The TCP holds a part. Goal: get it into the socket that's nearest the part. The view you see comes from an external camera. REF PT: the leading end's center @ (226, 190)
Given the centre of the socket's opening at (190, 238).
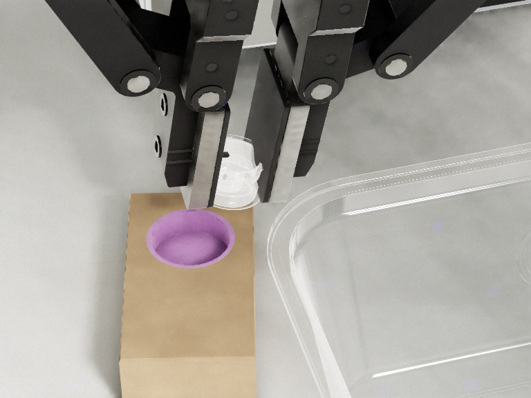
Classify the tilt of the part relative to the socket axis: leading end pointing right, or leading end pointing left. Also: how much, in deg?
11° left
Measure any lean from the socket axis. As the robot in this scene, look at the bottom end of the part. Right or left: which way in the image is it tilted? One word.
left
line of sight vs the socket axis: 48°
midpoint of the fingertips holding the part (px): (227, 177)
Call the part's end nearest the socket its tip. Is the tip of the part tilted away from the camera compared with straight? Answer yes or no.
no
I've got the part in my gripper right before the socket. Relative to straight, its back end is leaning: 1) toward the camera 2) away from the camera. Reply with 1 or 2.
2
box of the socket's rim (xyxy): [150, 211, 230, 265]
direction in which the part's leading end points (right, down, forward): [-0.18, 0.81, 0.56]
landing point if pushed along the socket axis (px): (227, 234)
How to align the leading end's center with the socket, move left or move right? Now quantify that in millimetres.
10 mm left
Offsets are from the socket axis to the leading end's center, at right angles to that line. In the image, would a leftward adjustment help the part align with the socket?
Yes
